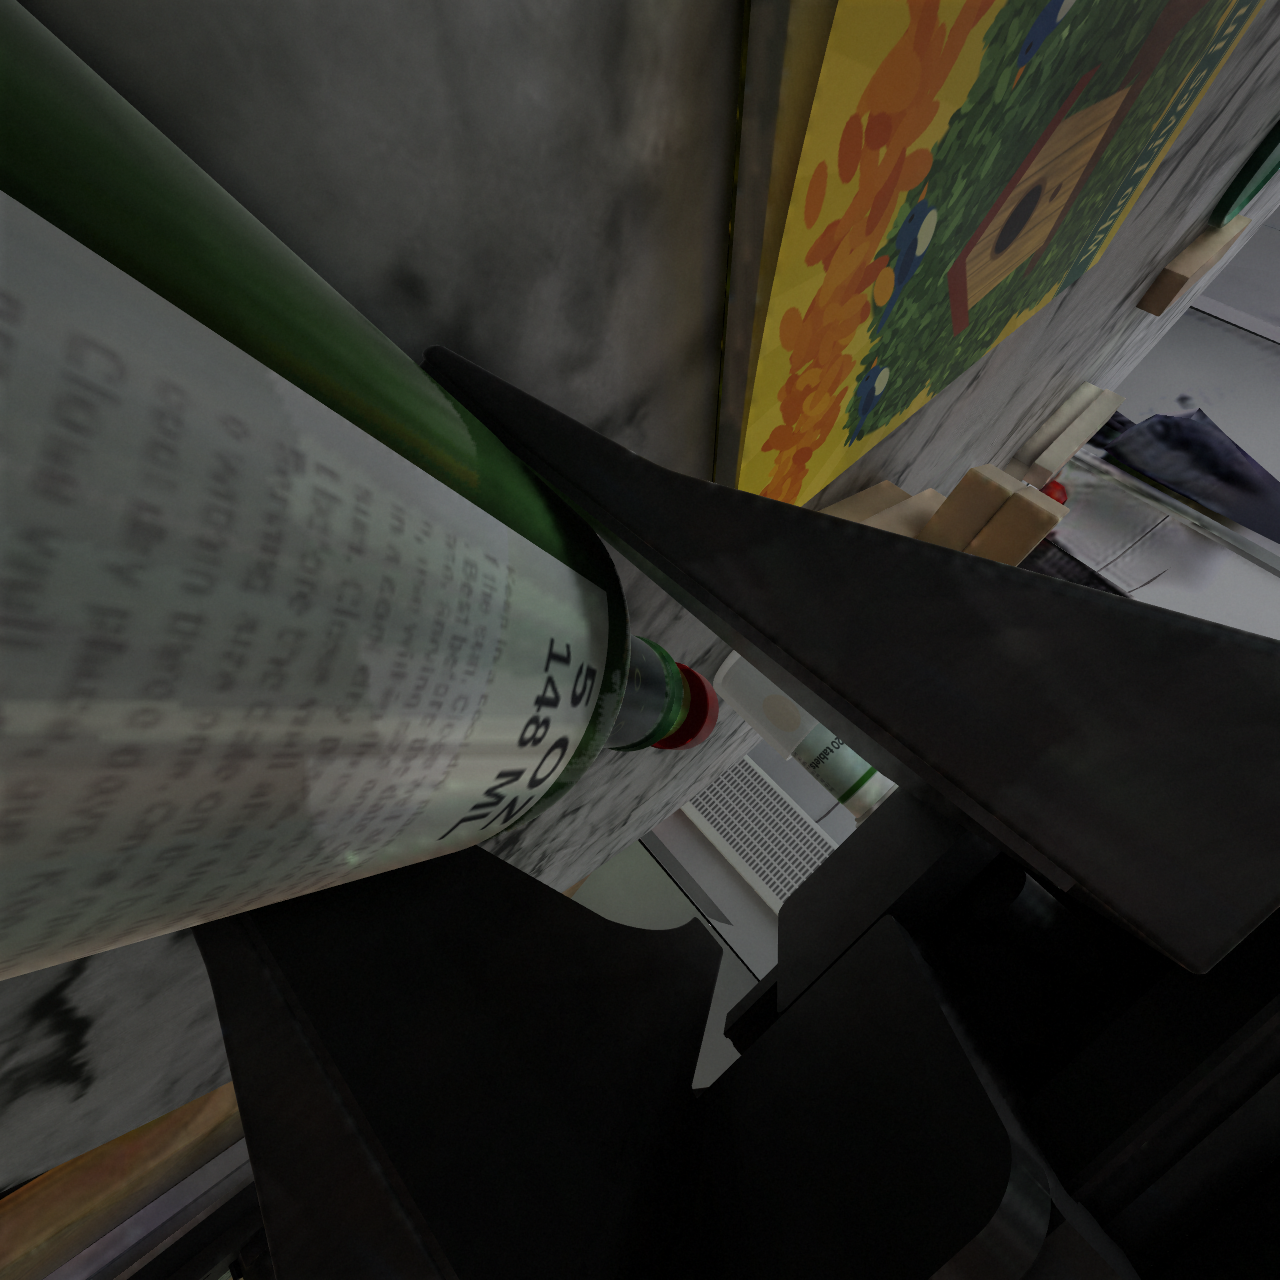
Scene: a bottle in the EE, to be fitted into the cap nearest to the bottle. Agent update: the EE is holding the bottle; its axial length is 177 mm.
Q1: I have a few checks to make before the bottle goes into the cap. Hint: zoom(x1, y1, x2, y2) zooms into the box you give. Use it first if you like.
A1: zoom(510, 500, 850, 840)
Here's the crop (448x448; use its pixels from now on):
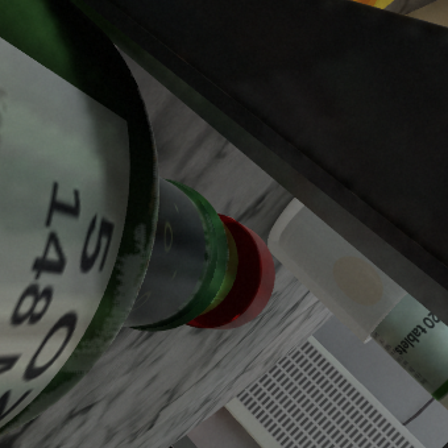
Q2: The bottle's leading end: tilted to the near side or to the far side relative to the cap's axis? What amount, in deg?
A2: 0.8 degrees to the far side
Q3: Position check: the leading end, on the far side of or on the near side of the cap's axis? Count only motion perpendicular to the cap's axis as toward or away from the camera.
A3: Far side
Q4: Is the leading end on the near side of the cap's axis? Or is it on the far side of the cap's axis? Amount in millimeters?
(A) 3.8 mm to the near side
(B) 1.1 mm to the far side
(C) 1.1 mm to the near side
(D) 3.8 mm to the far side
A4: D
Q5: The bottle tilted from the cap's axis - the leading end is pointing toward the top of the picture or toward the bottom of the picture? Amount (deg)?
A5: 1.3 degrees up
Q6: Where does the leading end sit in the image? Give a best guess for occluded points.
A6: (183,261)
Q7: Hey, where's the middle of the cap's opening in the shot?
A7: (204,269)
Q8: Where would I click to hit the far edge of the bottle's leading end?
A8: (134,245)
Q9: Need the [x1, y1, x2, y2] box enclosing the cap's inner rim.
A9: [152, 214, 260, 326]
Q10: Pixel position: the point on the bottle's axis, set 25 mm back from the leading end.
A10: (137,250)
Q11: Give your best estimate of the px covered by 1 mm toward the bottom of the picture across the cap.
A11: 5.0
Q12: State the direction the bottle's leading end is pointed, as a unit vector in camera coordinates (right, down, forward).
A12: [0.32, 0.17, 0.93]
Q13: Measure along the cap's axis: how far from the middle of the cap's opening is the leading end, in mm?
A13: 3.0 mm
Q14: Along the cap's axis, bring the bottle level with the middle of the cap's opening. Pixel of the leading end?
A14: (188,262)
